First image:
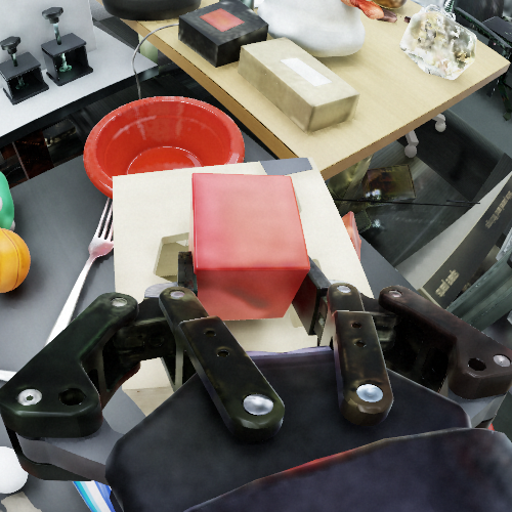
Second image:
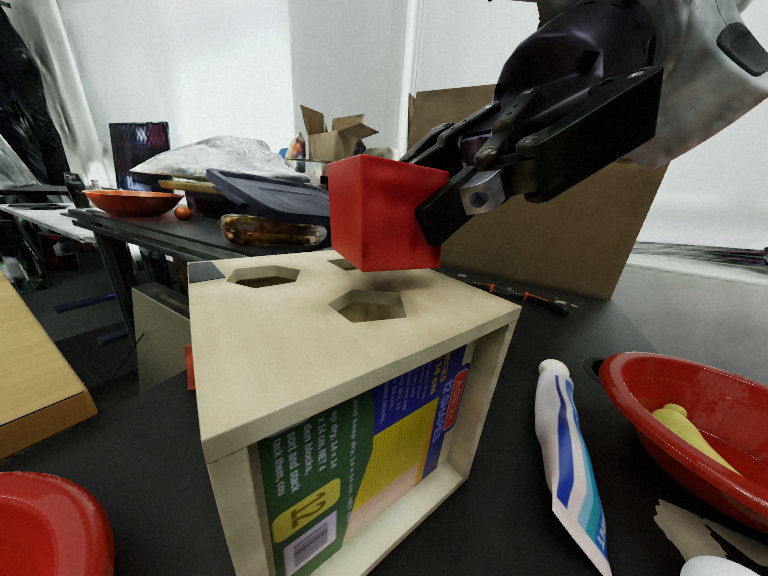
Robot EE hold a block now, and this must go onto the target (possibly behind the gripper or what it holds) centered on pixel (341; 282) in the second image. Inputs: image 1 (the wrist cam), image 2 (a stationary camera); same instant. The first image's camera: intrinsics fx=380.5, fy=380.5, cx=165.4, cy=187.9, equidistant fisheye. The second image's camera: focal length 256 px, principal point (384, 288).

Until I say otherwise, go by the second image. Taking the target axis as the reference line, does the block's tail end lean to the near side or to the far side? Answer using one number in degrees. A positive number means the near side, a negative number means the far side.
-1
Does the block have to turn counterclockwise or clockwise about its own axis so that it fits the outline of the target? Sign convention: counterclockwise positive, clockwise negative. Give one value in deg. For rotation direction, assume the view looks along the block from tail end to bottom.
7
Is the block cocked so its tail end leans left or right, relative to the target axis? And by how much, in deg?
Right, 3°
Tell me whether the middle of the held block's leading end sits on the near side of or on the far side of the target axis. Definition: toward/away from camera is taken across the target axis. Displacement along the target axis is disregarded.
Far side
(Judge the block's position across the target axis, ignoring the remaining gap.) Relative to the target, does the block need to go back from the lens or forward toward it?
Forward toward the lens, 4 mm.
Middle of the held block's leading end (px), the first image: (234, 276)
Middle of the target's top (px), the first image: (239, 252)
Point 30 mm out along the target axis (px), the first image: (246, 221)
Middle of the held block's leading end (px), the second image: (383, 258)
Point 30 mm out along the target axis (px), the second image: (341, 229)
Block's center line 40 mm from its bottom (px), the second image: (391, 183)
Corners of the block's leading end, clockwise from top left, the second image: (330, 248), (396, 248), (440, 268), (361, 273)
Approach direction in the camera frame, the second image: [-0.07, 0.93, 0.37]
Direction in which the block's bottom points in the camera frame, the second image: [-0.12, 0.93, 0.36]
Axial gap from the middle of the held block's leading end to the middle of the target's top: 14 mm
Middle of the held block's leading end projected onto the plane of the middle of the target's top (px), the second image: (381, 281)
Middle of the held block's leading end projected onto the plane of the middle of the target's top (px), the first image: (231, 289)
